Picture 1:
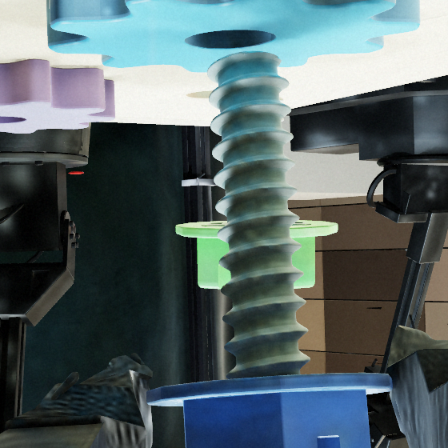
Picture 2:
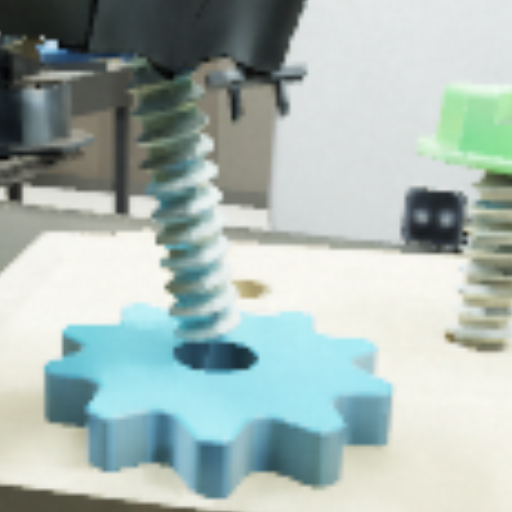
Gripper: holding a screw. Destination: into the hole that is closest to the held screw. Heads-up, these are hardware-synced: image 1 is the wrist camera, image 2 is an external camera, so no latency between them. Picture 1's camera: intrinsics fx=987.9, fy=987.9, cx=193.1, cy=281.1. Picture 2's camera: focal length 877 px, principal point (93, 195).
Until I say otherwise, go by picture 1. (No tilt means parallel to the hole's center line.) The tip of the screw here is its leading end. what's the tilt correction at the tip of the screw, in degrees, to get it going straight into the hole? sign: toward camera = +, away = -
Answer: +11°

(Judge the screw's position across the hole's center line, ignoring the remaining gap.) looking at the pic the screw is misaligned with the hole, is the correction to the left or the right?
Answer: to the left

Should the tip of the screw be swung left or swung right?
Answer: It should be swung right.

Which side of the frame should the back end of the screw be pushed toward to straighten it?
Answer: Left

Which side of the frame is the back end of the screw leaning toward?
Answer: Right
